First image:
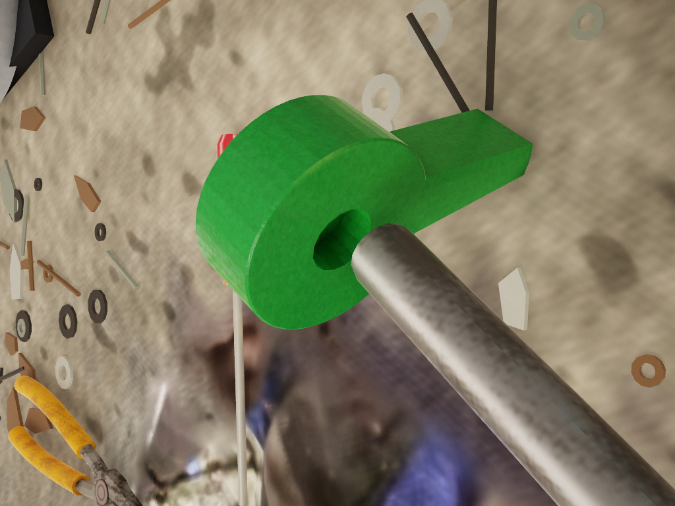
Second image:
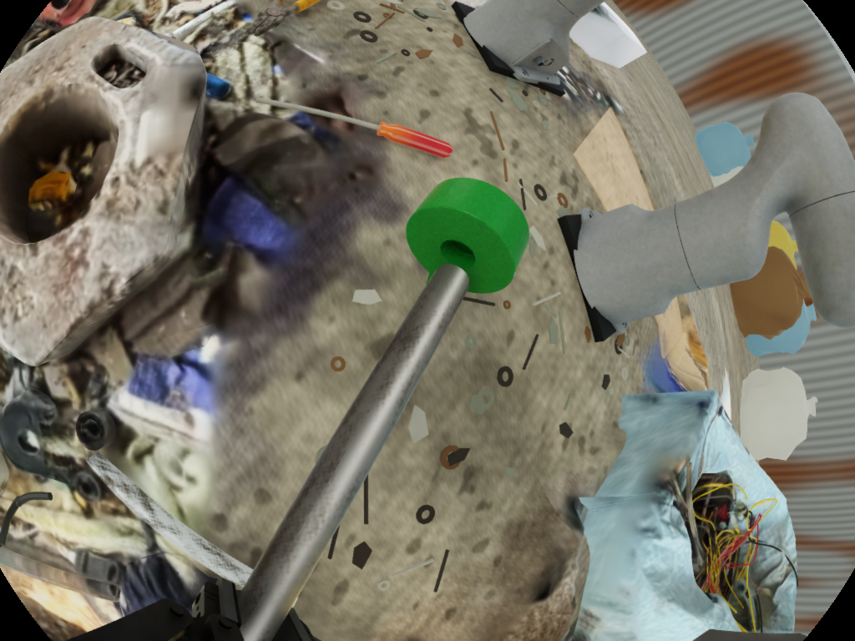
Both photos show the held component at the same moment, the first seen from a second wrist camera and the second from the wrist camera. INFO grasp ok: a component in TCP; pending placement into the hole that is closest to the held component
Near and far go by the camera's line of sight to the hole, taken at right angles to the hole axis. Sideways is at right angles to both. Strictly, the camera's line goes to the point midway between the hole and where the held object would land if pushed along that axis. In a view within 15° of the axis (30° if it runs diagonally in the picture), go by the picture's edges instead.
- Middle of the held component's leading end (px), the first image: [378, 250]
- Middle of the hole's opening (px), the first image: [342, 240]
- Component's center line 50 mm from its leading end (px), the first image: [484, 360]
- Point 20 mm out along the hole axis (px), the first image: [383, 276]
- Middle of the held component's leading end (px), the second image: [453, 276]
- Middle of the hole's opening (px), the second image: [457, 254]
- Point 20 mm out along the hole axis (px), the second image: [443, 278]
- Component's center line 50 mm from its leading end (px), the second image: [415, 343]
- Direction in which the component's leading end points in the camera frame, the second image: [0.43, -0.74, 0.51]
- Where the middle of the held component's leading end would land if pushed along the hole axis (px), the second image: [462, 260]
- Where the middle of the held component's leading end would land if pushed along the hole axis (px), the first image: [351, 226]
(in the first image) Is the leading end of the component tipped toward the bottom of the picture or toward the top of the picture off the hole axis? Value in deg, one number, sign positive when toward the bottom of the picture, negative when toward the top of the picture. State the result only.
-4
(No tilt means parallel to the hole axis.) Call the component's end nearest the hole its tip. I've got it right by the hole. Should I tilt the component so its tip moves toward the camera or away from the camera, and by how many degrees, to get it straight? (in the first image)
Tip toward the camera, 4°
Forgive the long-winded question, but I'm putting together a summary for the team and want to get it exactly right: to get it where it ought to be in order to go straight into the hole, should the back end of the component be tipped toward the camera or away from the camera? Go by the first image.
Away
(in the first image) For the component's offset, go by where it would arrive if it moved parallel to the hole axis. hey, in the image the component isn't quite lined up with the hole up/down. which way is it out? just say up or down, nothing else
up
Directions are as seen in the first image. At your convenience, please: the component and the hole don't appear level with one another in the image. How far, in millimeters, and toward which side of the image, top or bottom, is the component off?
Toward the top, 5.1 mm
